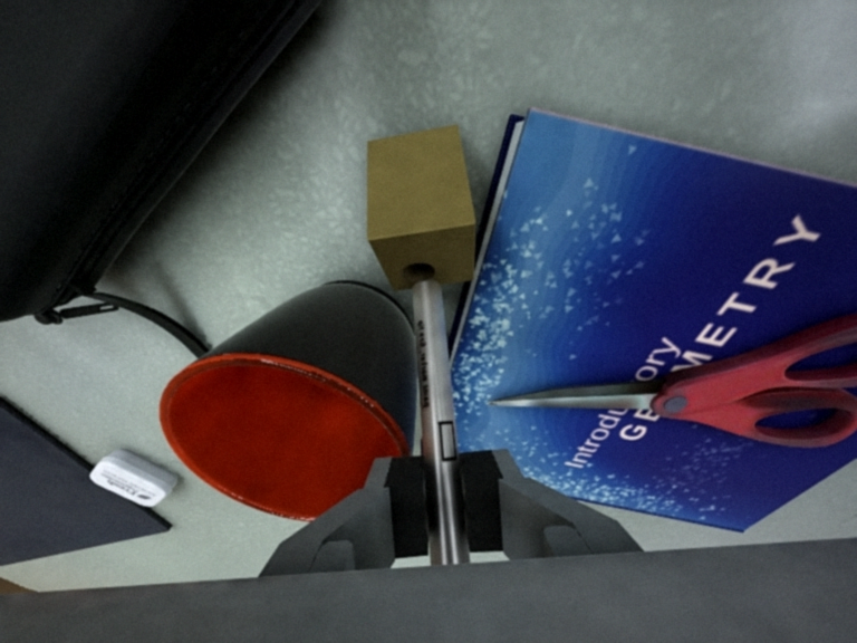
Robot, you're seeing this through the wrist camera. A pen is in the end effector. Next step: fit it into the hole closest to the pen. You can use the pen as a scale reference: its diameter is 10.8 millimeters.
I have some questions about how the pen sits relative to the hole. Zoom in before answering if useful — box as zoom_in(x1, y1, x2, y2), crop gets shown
zoom_in(340, 200, 500, 360)
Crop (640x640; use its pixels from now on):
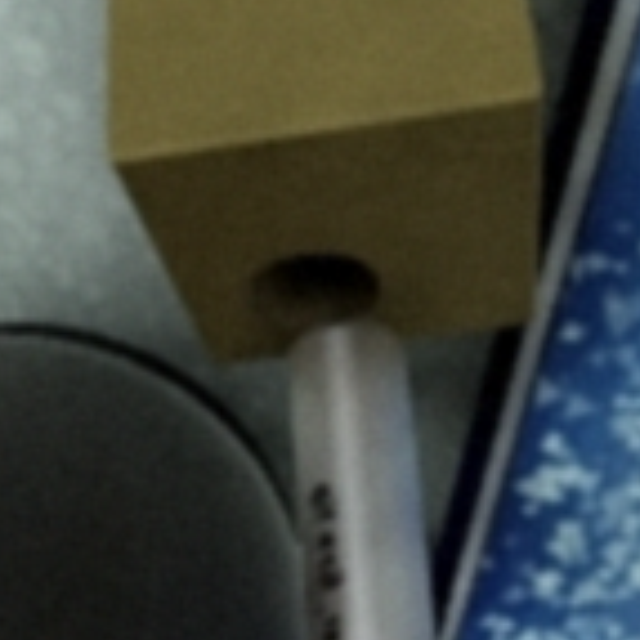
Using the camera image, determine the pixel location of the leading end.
[345, 344]
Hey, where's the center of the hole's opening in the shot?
[313, 292]
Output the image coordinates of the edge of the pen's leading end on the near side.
[344, 314]
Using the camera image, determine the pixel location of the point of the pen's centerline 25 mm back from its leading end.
[367, 599]
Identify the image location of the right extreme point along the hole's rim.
[381, 287]
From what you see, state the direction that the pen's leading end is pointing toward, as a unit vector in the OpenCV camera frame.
[-0.08, -0.92, 0.39]
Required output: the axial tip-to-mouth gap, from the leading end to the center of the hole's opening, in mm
2.5 mm
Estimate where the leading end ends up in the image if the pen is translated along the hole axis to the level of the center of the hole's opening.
[343, 321]
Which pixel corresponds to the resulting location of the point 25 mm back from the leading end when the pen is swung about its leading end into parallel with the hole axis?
[368, 599]
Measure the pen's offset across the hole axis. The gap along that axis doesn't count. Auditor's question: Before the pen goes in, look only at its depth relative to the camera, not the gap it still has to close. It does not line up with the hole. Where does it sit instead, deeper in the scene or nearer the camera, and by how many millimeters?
Deeper in the scene, 5.4 mm
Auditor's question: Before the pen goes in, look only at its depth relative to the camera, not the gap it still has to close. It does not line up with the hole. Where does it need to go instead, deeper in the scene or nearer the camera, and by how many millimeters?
Nearer the camera, 5.4 mm
